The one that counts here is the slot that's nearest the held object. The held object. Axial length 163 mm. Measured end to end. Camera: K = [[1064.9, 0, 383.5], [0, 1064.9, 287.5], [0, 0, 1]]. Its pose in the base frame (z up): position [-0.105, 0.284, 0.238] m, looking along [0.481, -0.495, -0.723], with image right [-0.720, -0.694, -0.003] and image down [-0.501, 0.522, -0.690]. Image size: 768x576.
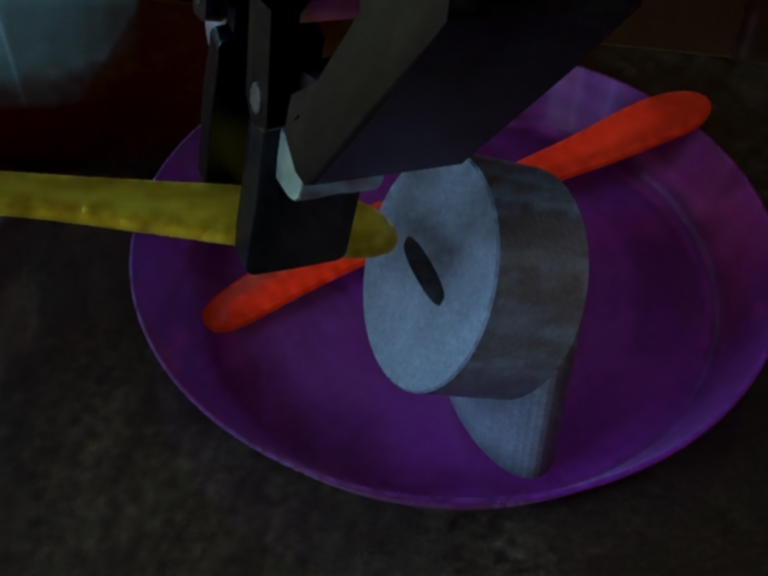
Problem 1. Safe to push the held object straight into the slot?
Not yet. Tilt the held object's back end 5° toward the top of the picture, pivoting on its leading end. Shift the held object 8.2 mm toward the bottom of the picture and 5.8 mm to the far side. Then push it straight in.
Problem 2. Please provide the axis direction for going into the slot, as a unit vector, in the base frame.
[-0.43, -0.79, -0.44]
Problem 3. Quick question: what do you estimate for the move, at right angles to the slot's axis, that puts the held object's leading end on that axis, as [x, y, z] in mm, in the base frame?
[1.8, 4.1, -9.0]
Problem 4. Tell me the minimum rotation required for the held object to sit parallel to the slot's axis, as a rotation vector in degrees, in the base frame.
[3, 0, -4]
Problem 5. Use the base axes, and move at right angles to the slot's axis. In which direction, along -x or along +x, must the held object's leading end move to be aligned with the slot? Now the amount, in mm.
1.8 mm +x
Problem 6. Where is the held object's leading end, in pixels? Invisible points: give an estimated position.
[392, 228]
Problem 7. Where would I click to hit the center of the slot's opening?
[423, 269]
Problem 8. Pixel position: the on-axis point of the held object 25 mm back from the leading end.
[291, 221]
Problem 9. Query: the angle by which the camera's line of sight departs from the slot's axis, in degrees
58
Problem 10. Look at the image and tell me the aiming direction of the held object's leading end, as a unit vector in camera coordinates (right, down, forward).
[0.85, 0.03, 0.52]
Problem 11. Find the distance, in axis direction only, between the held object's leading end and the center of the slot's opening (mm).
13.2
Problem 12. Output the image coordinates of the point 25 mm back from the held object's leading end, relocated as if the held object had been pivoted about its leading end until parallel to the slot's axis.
[291, 212]
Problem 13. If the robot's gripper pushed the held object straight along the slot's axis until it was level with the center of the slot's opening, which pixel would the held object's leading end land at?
[442, 237]
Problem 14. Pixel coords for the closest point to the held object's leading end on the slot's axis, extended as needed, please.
[374, 262]
